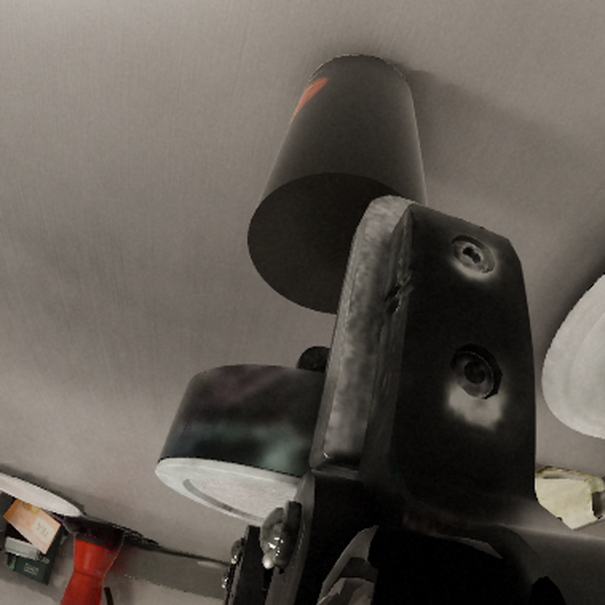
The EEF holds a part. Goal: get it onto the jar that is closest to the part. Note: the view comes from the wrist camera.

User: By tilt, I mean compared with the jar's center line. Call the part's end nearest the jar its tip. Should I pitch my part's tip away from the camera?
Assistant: Yes.
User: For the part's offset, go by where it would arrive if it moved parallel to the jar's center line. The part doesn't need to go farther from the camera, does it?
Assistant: Yes, it does.
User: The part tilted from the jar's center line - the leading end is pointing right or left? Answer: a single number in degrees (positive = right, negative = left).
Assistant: 5
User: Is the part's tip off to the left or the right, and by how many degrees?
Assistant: The right, 5°
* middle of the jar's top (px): (338, 253)
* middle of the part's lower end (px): (314, 435)
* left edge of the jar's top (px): (246, 242)
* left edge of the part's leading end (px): (187, 403)
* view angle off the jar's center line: 41°
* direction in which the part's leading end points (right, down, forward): [0.23, -0.84, 0.48]
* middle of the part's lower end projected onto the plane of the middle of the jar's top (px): (341, 241)
